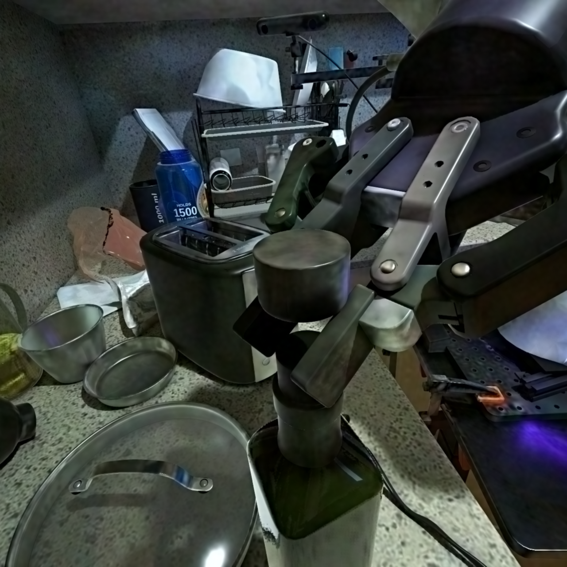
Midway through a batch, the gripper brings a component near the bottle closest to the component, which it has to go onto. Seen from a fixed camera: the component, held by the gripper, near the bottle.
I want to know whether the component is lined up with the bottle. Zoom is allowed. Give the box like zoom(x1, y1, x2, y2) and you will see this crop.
zoom(190, 220, 440, 470)
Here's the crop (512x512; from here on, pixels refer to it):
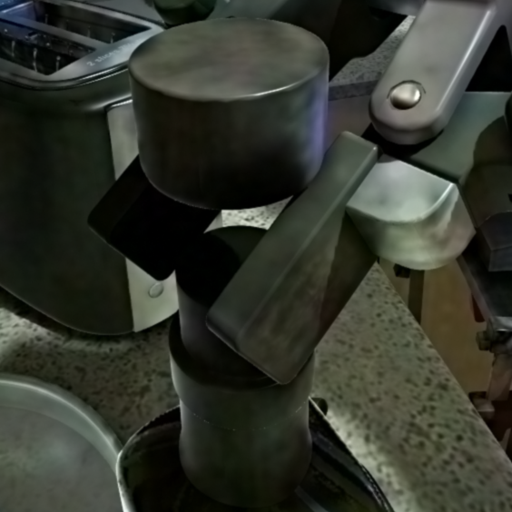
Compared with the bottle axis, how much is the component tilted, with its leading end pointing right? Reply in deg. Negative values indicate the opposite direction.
1
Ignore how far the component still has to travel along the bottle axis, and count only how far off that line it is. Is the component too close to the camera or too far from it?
Too close
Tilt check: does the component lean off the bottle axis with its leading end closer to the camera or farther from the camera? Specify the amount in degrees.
0°
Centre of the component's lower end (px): (232, 158)
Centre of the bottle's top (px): (238, 263)
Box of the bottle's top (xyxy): [174, 223, 303, 310]
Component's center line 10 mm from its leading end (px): (229, 104)
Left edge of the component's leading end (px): (142, 162)
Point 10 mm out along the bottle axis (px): (237, 221)
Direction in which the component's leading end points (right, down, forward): [0.07, 0.87, 0.49]
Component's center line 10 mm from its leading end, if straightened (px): (230, 104)
